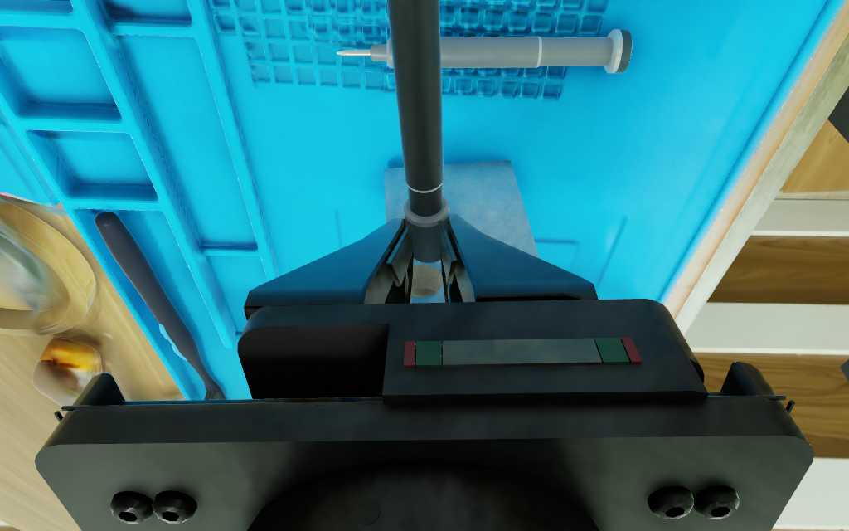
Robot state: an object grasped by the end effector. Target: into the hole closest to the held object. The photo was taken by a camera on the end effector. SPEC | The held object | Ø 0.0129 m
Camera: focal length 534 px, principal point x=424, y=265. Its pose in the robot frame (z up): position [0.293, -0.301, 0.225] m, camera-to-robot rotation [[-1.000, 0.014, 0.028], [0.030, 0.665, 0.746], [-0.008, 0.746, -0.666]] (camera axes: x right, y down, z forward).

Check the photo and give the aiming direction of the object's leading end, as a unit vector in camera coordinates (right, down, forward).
[0.05, 0.60, 0.80]
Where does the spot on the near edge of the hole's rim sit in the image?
x=422, y=297
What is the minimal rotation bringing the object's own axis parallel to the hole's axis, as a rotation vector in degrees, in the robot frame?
[5, 0, -1]
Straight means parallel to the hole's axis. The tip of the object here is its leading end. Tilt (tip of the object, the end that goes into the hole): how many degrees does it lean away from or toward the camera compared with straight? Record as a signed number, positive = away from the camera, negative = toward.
5.0°
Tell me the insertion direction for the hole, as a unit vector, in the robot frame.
[0.00, 1.00, 0.00]
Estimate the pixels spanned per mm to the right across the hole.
2.9
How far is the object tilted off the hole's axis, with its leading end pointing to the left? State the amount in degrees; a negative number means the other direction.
-1.1
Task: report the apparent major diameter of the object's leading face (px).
41 px
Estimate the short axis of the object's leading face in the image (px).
32 px
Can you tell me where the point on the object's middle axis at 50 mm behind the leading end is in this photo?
x=420, y=117
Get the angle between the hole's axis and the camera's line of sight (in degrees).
40.1°
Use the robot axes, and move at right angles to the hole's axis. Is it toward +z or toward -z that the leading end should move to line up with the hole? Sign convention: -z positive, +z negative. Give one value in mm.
2.0
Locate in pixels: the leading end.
x=428, y=248
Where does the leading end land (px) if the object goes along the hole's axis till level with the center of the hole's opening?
x=430, y=285
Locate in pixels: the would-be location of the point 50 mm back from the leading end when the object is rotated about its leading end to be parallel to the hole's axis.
x=423, y=106
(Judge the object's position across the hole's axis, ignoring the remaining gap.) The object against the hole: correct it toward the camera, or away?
away
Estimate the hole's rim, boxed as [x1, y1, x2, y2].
[400, 265, 442, 297]
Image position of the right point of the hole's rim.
x=442, y=279
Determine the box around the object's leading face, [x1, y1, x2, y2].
[408, 232, 449, 264]
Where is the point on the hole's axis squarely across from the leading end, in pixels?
x=419, y=243
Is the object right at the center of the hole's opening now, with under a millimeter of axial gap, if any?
No
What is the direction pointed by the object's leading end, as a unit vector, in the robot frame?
[-0.02, 1.00, -0.09]
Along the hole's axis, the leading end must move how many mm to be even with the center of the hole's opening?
18.2 mm
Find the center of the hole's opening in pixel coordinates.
x=421, y=280
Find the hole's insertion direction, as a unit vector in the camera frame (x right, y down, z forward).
[0.03, 0.67, 0.75]
